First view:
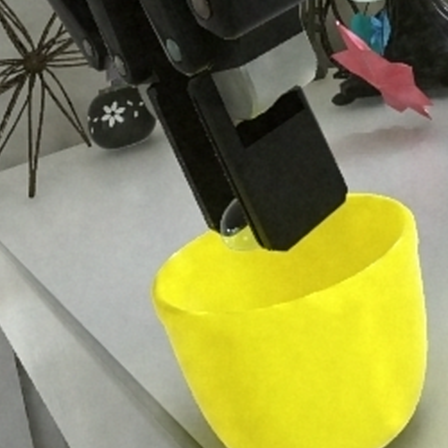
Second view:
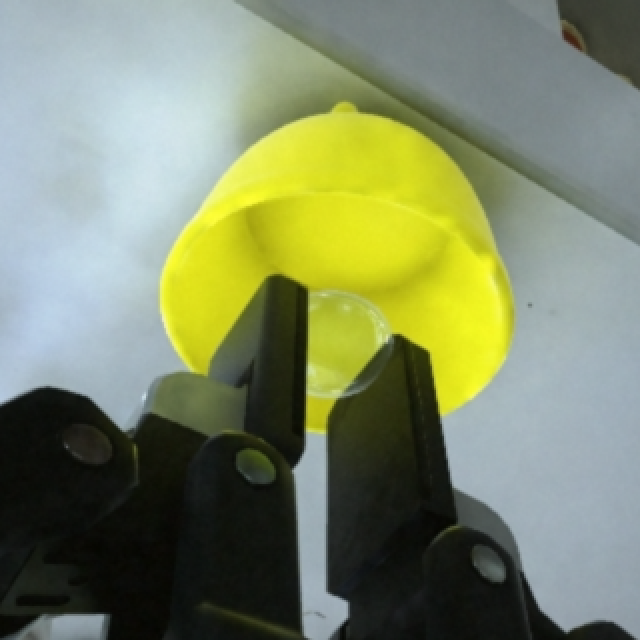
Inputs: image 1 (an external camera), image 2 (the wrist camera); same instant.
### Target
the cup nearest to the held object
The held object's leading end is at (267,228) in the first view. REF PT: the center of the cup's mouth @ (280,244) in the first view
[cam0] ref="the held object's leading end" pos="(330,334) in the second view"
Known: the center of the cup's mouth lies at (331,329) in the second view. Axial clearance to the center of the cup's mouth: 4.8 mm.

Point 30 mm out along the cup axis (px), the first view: (245,108)
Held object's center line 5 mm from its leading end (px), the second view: (330,354)
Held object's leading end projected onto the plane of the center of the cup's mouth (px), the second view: (333,313)
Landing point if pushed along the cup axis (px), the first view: (273,251)
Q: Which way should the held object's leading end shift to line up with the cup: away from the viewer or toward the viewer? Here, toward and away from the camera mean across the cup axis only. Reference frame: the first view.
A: Away
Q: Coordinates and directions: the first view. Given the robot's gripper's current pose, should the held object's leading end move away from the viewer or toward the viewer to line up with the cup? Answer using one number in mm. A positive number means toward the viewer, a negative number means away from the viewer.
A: -3.0
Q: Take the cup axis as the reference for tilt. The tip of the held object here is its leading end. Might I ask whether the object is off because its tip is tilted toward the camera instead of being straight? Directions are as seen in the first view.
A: No
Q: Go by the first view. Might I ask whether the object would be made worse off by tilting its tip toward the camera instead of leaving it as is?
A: No
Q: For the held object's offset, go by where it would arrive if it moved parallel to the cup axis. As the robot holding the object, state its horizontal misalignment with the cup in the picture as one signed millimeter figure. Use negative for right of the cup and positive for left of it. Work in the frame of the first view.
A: +2.0 mm
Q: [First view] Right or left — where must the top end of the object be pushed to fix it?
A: It must be pushed to the right.
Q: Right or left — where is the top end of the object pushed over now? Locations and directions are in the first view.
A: It is pushed over to the left.
